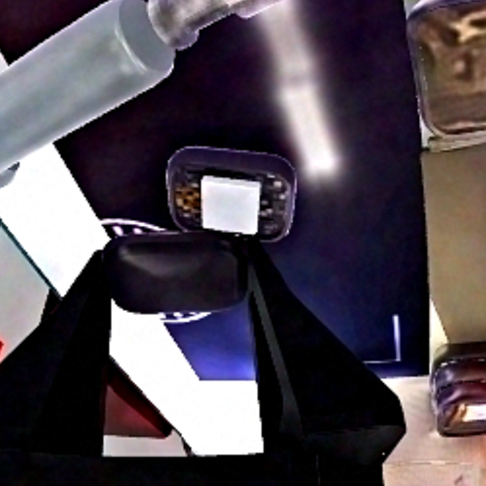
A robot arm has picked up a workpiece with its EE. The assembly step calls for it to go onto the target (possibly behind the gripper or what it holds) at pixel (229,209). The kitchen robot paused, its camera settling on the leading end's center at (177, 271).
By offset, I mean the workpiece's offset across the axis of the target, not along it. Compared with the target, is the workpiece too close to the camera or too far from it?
Too close

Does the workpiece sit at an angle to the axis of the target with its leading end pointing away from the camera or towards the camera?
Away

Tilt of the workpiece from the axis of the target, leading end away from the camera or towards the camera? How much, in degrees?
3.8° away

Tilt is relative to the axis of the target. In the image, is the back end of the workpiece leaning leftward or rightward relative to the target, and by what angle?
Rightward, 12.7°

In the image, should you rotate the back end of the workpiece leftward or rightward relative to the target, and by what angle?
Leftward, 12.7°

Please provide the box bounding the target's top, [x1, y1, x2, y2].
[200, 180, 260, 236]

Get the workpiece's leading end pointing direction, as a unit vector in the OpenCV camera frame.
[0.01, -0.65, 0.76]

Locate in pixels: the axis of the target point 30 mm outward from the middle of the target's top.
(213, 277)

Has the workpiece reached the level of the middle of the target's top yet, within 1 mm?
No

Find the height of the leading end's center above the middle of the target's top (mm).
35.4

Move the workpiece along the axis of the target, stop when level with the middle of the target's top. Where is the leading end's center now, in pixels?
(201, 190)
